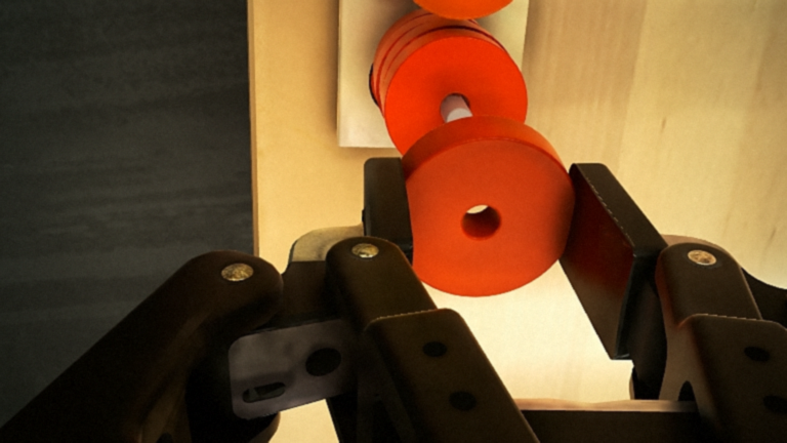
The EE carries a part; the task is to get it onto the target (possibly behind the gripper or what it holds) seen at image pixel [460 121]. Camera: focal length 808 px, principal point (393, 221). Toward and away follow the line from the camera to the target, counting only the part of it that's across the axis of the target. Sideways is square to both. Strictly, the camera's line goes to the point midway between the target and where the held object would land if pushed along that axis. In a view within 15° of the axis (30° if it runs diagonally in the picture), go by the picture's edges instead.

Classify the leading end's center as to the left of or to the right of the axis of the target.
Left
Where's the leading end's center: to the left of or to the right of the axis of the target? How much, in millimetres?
4 mm left
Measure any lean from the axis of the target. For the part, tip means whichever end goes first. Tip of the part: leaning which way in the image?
Right
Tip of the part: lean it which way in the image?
Left
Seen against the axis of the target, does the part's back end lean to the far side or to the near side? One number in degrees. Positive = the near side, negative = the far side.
-5
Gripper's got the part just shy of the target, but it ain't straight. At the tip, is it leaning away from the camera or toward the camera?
Toward
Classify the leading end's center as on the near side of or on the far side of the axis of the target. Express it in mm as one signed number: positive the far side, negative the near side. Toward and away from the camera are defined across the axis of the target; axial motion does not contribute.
4
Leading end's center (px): (476, 196)
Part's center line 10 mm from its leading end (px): (484, 221)
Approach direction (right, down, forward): [-0.09, -0.41, 0.91]
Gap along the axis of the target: 35 mm
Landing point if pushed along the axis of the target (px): (450, 142)
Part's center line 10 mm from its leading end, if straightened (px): (486, 216)
